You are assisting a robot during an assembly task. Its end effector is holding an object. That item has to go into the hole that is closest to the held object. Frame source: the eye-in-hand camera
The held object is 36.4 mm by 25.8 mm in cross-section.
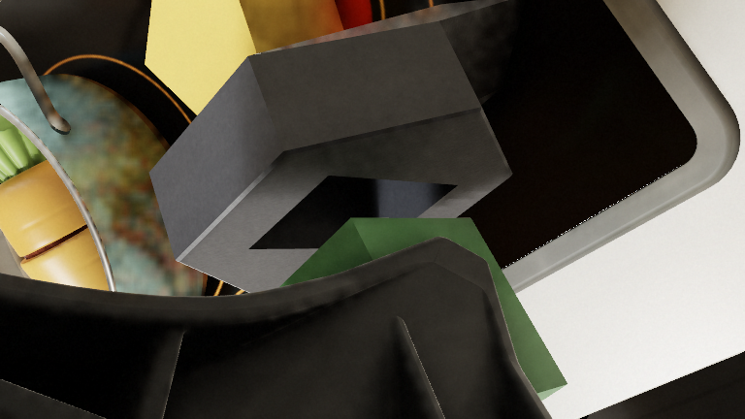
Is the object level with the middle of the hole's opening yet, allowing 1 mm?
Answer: no
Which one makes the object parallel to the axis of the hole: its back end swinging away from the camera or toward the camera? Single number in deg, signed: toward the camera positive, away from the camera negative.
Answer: -1.1
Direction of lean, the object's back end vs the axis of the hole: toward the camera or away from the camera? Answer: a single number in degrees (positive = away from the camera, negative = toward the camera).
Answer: -1.1
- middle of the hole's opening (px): (356, 216)
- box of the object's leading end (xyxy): [270, 217, 471, 295]
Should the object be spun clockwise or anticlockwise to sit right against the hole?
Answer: anticlockwise
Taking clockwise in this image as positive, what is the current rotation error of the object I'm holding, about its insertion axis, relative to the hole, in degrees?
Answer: +2.0°
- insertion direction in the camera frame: [-0.35, -0.86, 0.38]
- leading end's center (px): (374, 255)
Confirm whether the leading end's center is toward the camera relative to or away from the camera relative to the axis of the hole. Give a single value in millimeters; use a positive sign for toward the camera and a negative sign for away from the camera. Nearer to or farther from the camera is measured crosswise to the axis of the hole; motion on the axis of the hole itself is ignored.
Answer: 13.0
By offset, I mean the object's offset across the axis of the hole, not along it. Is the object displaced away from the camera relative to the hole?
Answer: No
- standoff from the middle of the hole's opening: 14.6 mm
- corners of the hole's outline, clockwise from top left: (248, 249), (328, 175), (458, 185), (378, 248)
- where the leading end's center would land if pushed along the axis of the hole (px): (349, 193)
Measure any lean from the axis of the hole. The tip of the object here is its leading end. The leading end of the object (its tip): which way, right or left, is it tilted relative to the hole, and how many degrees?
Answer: Left, 5.1°
